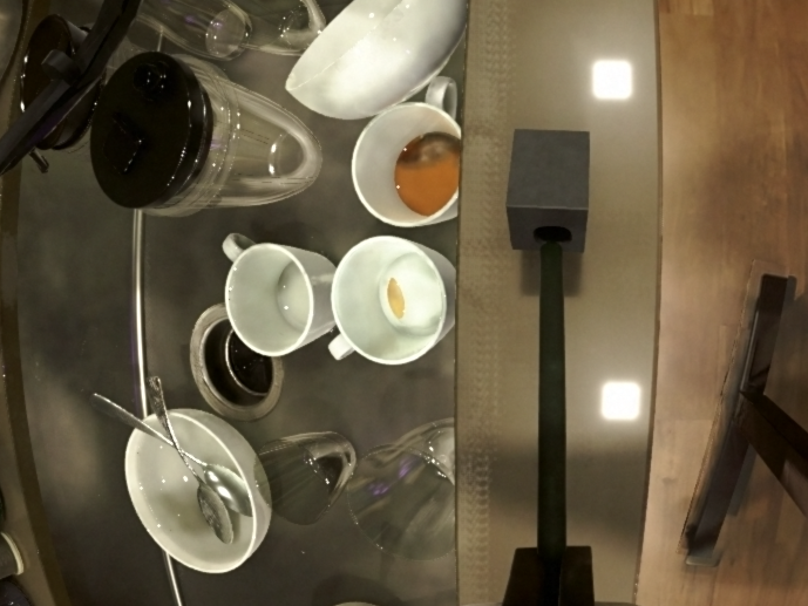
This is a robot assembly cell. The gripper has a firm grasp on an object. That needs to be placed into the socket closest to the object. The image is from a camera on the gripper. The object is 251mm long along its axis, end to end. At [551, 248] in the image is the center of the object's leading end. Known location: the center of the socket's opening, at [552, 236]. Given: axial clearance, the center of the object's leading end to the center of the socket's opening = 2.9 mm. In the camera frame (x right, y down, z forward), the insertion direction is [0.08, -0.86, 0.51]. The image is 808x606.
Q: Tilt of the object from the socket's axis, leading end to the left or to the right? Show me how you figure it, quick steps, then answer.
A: Leading end at [551, 248]
50 mm back along its center line: [552, 380]
If it were straight, that would be at [541, 392]
The difference has a component of 9.3 px to the right
At about 3.41 px/mm, that's 9.3 / 3.41 = 2.7 mm
Its back end leans asin(2.7 / 50) = 3° that way, so its leading end points to the left
=> left
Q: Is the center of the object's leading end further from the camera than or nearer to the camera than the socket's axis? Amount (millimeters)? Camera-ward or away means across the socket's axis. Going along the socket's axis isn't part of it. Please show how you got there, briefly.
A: Leading end at [551, 248], socket at [552, 236]
Gap along the axis ≈ 2.9 mm
Pushed straight in, it lands at [551, 240]
Its miss has a component of 4.5 px further from the camera
Scale that way ≈ 1.48 px/mm
Offset = 4.5 / 1.48 = 3.0 mm
=> further, 3.0 mm
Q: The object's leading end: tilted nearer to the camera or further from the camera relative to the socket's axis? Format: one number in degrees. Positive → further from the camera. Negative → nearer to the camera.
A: 12
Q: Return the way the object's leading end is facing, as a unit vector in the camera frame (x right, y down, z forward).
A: [0.02, -0.73, 0.68]
